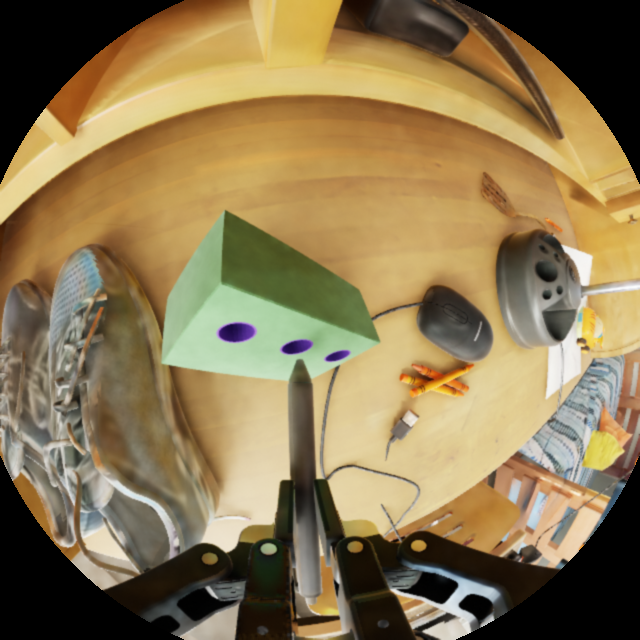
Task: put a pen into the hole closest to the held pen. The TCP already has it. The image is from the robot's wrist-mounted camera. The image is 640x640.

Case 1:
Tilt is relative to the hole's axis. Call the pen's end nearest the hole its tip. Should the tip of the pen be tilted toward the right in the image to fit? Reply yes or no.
no
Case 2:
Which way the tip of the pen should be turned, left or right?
It should be turned to the left.
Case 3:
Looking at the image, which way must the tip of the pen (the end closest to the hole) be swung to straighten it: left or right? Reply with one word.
left
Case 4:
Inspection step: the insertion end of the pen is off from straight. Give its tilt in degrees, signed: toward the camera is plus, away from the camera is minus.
9°
